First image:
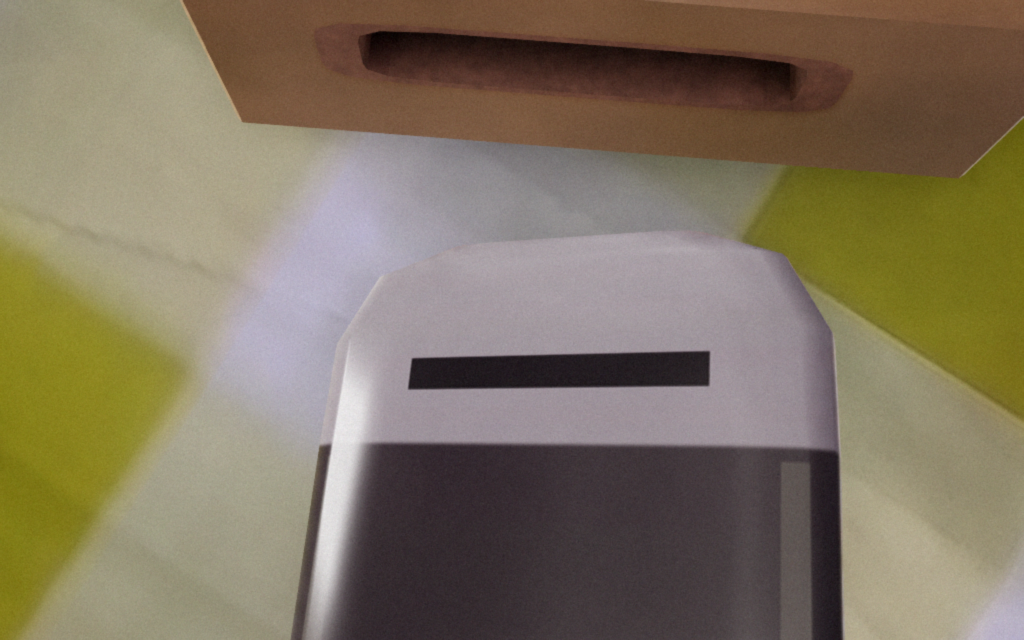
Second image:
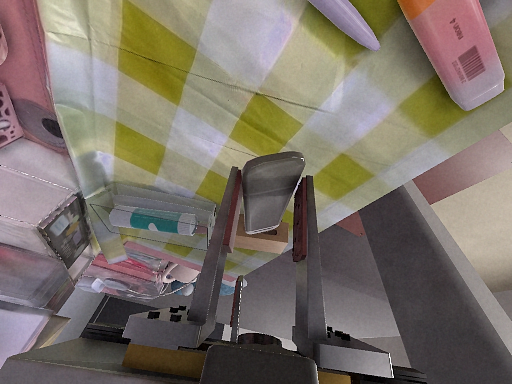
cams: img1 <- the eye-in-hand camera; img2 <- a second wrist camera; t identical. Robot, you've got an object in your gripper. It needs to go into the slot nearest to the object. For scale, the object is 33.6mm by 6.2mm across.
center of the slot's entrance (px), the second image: x=261, y=230
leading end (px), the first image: x=576, y=248
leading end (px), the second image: x=261, y=229
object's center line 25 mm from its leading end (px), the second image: x=263, y=221
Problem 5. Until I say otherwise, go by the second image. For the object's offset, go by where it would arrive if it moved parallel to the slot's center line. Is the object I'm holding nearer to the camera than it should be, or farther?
It's nearer than it should be.
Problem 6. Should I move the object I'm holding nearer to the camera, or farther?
I should move it farther.
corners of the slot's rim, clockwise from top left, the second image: x=246, y=225, x=277, y=229, x=276, y=235, x=245, y=231
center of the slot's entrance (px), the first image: x=580, y=69
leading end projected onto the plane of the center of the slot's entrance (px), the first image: x=589, y=33
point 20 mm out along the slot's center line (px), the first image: x=565, y=313
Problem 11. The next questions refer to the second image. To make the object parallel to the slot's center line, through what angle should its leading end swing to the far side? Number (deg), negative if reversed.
-1.4
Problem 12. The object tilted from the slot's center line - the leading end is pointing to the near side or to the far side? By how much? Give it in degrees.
1.4° to the far side
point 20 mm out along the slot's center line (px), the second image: x=262, y=224
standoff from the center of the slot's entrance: 16.9 mm
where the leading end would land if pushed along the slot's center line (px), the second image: x=260, y=234
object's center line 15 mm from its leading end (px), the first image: x=561, y=467
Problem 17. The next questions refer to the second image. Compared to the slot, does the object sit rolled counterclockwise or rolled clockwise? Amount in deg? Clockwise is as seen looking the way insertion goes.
21.5° counterclockwise
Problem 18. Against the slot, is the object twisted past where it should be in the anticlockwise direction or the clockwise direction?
anticlockwise
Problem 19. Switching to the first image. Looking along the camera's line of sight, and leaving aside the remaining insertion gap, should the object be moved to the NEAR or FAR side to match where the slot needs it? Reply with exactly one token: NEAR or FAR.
FAR
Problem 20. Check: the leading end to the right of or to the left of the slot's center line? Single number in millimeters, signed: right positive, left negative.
0.5
